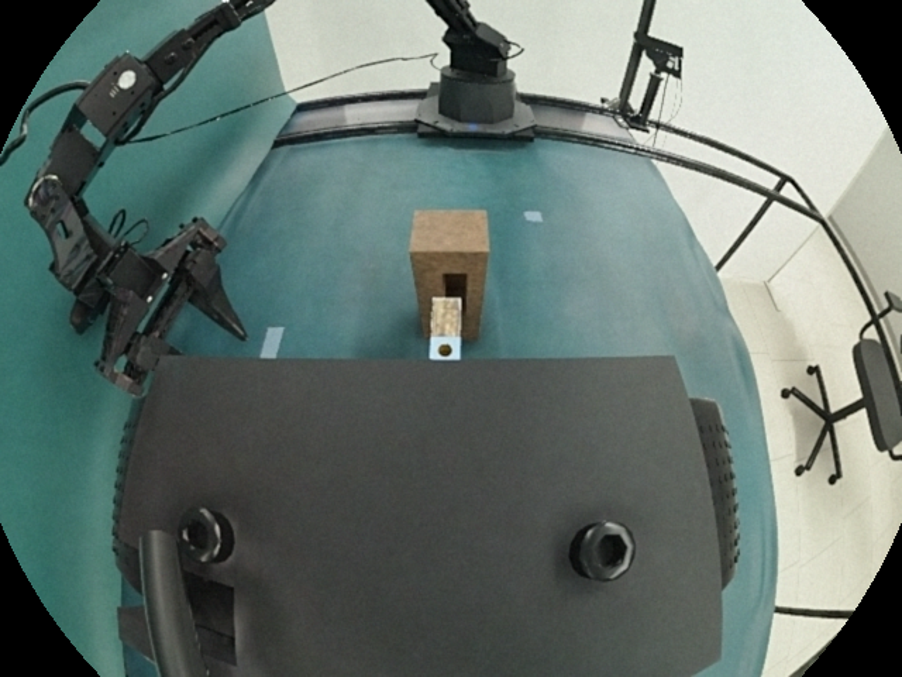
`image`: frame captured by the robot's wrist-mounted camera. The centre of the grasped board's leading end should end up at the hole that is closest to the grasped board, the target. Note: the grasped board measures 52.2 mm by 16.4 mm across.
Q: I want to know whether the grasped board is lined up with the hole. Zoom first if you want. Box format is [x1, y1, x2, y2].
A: [380, 240, 530, 390]
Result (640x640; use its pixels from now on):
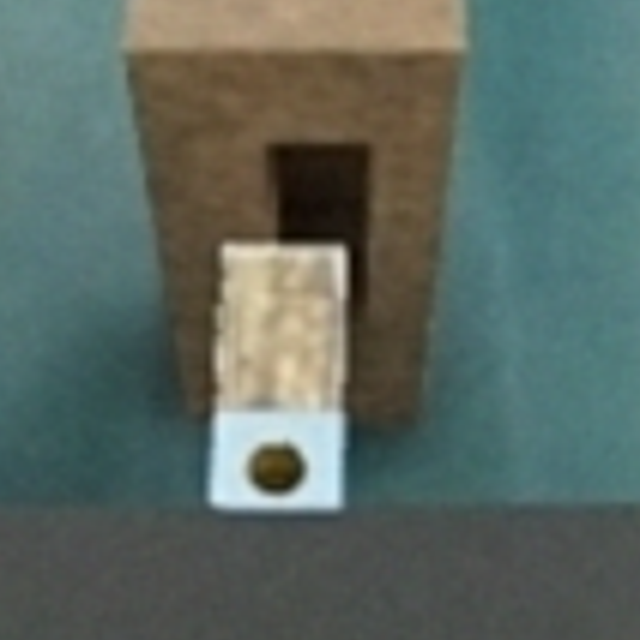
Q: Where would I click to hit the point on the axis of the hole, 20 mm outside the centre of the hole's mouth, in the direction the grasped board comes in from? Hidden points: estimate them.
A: x=317, y=338
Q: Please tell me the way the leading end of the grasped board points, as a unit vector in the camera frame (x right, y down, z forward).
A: [0.02, -0.90, 0.44]
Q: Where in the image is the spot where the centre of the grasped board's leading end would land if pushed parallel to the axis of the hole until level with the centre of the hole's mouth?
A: x=288, y=210
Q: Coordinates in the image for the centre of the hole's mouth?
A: x=319, y=239
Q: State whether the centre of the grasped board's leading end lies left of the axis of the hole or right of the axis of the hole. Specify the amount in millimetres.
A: 5.3 mm left
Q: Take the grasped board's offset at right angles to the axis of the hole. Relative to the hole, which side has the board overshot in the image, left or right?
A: Left
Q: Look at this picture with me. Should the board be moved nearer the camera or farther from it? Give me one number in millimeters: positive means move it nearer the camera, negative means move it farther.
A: -8.4 mm
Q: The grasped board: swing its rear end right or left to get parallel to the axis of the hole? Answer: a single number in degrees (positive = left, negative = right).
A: 0
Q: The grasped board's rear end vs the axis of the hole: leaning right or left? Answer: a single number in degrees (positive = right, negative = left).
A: 0
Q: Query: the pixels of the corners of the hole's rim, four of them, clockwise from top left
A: x=263, y=141, x=375, y=142, x=366, y=322, x=272, y=321
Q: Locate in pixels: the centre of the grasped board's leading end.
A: x=284, y=338
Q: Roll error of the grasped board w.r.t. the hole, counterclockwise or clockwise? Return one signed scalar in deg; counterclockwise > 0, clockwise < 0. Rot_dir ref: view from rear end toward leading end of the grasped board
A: -1
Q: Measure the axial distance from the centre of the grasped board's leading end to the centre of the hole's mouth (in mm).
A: 25.2
